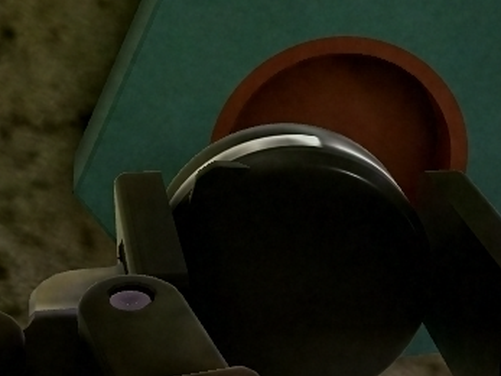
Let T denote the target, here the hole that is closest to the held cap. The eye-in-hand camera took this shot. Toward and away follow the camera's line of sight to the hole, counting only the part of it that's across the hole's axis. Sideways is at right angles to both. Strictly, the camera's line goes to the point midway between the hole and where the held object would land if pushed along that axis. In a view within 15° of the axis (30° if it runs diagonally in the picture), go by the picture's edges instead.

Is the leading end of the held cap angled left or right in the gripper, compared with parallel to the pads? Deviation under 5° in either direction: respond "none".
none

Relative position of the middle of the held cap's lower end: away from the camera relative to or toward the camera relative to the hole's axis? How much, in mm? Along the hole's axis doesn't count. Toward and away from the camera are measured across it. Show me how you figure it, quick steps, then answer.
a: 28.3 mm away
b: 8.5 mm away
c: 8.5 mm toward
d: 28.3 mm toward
Leading end at [279, 244], hole at [337, 161]
Gap along the axis ≈ 37.8 mm
Pushed straight in, it lands at [247, 155]
Its miss has a component of 42.1 px toward the camera
Scale that way ≈ 4.93 px/mm
Offset = 42.1 / 4.93 = 8.5 mm
Answer: c

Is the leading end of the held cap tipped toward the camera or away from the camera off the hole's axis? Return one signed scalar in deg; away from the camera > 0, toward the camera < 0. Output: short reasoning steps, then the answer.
If it were straight, the held cap would be seen about 27° from end-on
It's seen about 26° from end-on
Its back end leans 27 - 26 = 1° toward the camera, so its leading end points away from the camera
Answer: 1
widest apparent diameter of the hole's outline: 229 px
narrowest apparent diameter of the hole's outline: 207 px
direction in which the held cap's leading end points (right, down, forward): [0.01, -0.26, 0.97]
